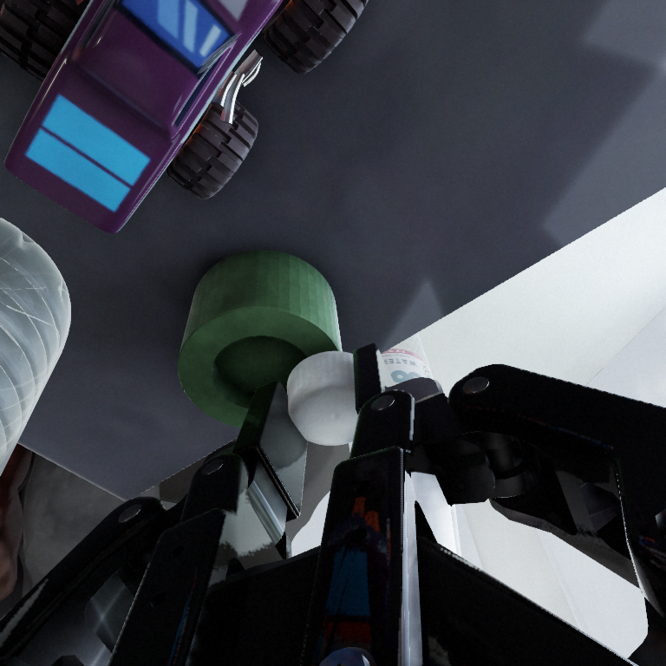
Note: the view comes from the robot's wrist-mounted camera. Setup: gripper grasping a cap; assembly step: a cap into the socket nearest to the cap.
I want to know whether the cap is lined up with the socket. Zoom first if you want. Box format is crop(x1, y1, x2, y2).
crop(180, 160, 540, 520)
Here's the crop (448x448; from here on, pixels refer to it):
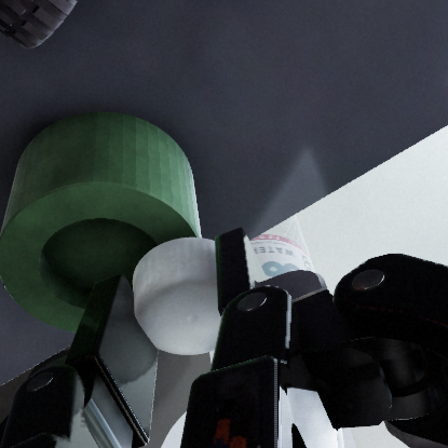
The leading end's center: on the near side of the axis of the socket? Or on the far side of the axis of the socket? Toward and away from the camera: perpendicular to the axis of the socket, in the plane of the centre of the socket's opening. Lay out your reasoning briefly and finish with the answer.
Leading end at x=188, y=280, socket at x=101, y=267
Gap along the axis ≈ 2.0 mm
Pushed straight in, it lands at x=187, y=274
Its miss has a component of 10.6 px to the far side
Scale that way ≈ 3.01 px/mm
Offset = 10.6 / 3.01 = 3.5 mm
So: Far side
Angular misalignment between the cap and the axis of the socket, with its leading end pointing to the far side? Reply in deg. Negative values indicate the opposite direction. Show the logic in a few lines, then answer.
If it were straight, the cap would be seen about 44° from end-on
It's seen about 44° from end-on
Its back end leans 44 - 44 = 0°
So: 0
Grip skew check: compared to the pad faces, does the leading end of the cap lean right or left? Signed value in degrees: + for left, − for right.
-2
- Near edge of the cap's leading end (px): x=189, y=237
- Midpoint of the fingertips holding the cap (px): x=185, y=288
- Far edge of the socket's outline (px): x=105, y=310
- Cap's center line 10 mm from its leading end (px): x=191, y=310
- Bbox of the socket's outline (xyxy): [38, 218, 163, 310]
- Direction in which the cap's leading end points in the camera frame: [-0.08, -0.61, 0.79]
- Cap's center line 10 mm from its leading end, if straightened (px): x=191, y=310
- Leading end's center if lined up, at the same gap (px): x=101, y=272
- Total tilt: 0 deg
